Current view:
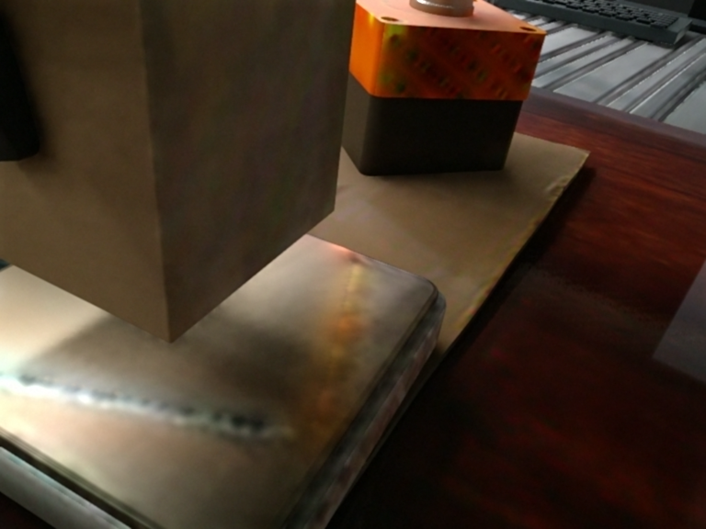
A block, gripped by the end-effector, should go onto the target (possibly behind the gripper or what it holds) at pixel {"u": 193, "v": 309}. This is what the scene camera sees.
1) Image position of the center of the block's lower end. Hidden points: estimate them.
[160, 222]
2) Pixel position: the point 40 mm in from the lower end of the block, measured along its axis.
[144, 43]
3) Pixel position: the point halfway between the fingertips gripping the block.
[158, 107]
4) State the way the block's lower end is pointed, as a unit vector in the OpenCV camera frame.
[-0.11, 0.81, 0.57]
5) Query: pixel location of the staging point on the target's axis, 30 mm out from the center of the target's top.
[190, 204]
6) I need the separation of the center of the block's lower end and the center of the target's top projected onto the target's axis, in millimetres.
23.6 mm
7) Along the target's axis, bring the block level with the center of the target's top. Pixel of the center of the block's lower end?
[165, 302]
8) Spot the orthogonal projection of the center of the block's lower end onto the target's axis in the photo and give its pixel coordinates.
[191, 228]
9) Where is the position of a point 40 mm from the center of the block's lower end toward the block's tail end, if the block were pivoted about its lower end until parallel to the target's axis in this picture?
[148, 42]
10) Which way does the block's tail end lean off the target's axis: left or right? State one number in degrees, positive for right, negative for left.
-1
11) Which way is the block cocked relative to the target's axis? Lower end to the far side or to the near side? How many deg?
Far side, 1°
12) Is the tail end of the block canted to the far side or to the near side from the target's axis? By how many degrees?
Near side, 1°
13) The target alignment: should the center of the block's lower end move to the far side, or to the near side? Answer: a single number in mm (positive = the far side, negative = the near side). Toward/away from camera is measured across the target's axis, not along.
-3.4
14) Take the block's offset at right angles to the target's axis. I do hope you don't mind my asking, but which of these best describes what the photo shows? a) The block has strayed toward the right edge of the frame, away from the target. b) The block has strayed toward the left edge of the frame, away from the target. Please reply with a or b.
b
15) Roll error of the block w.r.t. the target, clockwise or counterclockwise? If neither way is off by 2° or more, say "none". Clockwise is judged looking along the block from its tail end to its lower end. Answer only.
none
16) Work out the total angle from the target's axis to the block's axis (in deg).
1°
